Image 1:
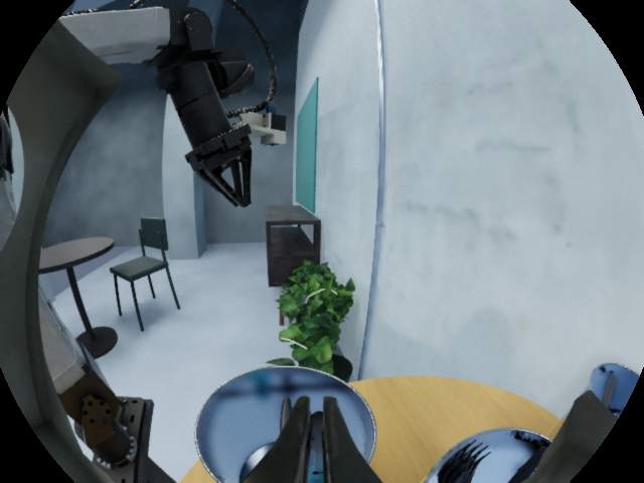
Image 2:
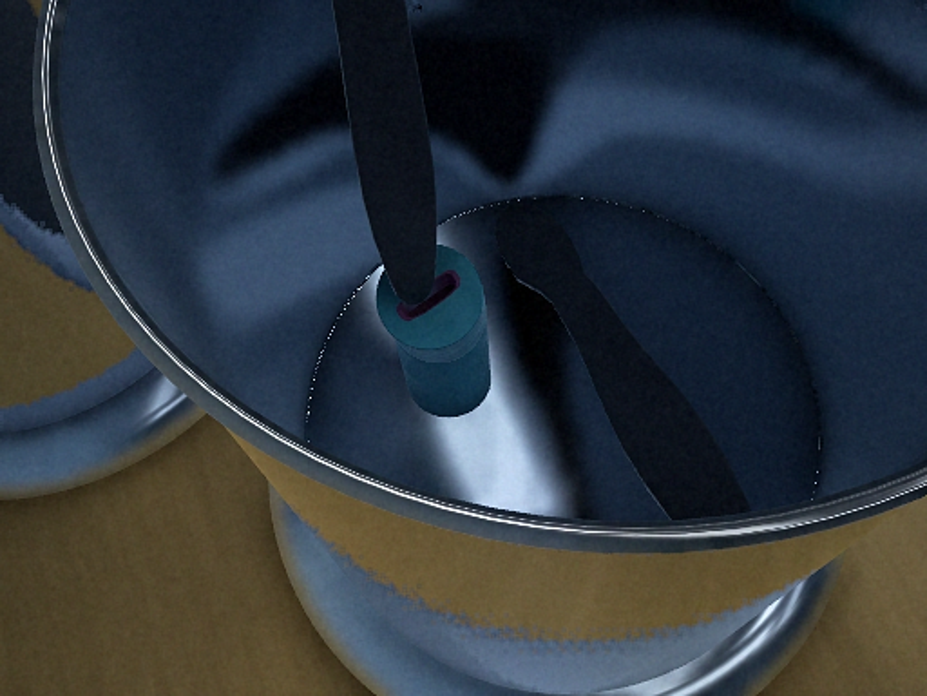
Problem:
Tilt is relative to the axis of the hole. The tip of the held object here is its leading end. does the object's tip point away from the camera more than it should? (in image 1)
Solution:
yes
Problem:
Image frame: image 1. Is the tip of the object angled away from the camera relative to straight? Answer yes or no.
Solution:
yes
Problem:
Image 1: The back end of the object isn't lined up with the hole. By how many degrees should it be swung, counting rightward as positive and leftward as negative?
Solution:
+2°
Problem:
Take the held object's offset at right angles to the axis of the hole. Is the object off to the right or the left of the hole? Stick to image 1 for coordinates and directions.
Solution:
It's off to the right.
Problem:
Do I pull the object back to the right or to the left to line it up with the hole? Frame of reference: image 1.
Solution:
left
